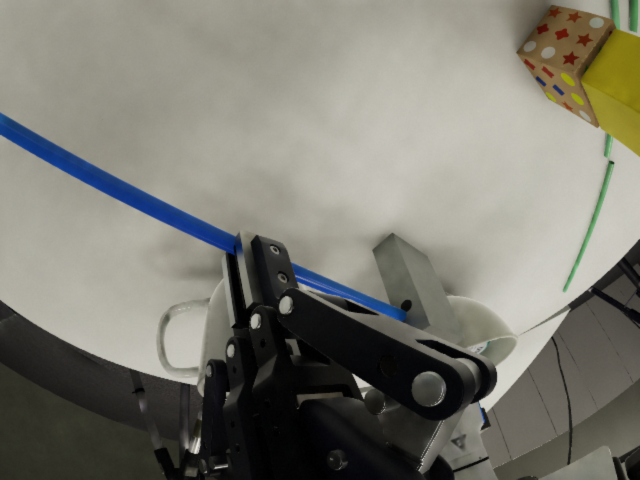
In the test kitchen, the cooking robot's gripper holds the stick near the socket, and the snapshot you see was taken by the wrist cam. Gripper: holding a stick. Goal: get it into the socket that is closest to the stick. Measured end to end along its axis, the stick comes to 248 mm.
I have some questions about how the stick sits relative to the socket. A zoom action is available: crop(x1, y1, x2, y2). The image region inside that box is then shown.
crop(350, 270, 450, 370)
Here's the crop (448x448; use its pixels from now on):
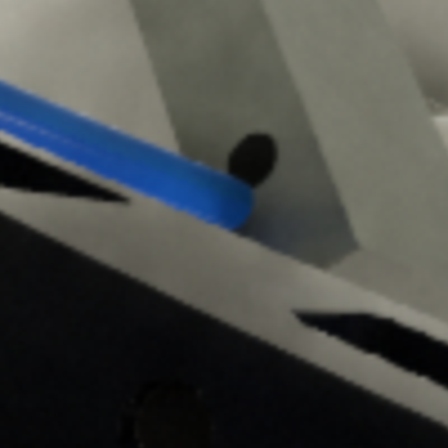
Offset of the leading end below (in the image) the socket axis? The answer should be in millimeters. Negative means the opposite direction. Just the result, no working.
7.3
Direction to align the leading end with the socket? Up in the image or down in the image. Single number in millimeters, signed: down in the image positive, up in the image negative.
-7.3
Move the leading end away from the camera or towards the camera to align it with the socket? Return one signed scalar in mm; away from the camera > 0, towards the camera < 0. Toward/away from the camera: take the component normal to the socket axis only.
1.1
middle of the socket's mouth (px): [251, 161]
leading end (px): [233, 205]
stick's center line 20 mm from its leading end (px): [151, 172]
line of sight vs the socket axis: 39 degrees
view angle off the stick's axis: 38 degrees
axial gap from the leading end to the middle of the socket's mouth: 1.3 mm
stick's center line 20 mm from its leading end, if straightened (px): [149, 172]
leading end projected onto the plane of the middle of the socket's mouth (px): [237, 207]
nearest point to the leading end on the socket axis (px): [246, 159]
